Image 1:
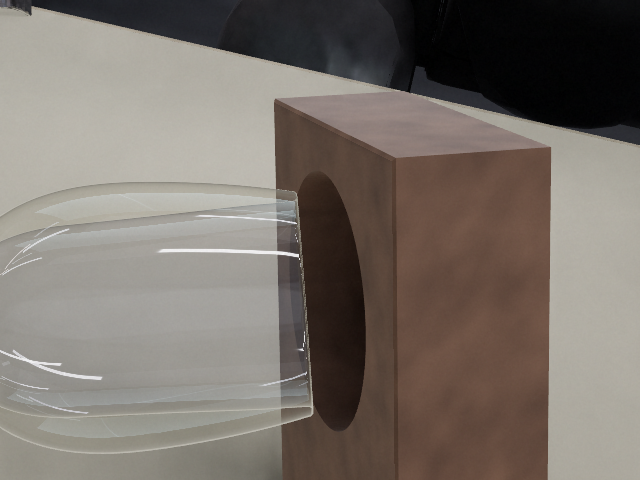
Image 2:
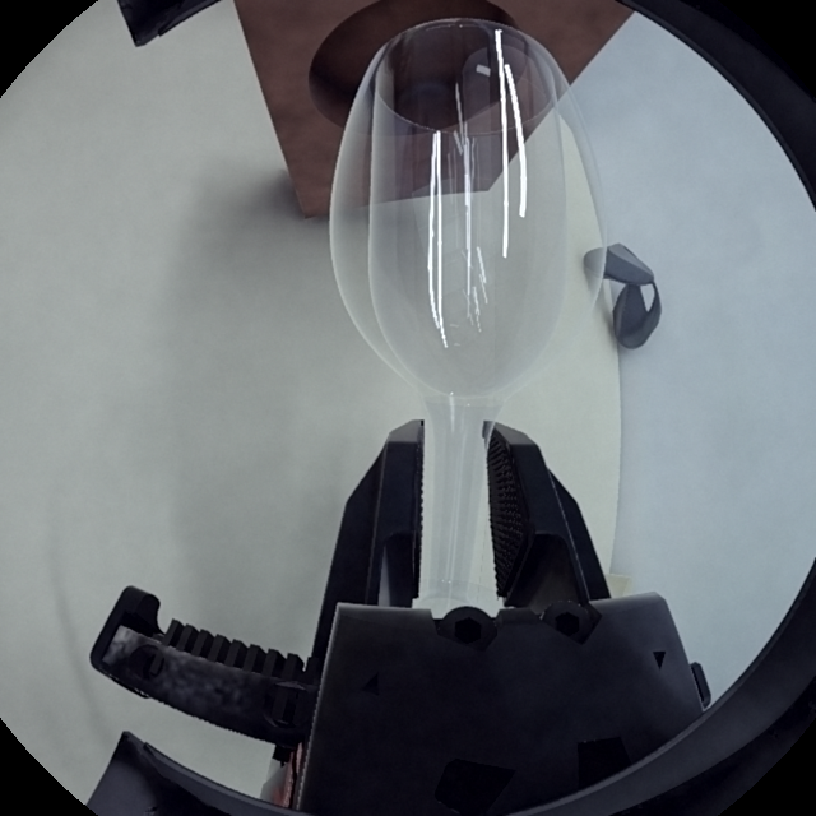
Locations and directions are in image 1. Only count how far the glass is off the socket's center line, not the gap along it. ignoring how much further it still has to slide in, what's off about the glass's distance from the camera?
it's too close
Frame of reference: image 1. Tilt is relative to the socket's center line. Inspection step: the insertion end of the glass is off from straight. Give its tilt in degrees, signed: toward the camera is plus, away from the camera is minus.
15°
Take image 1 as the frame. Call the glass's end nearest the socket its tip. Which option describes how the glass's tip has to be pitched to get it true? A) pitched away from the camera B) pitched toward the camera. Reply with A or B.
A
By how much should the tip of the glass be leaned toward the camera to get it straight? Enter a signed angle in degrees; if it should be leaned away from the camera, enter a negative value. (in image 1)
-15°
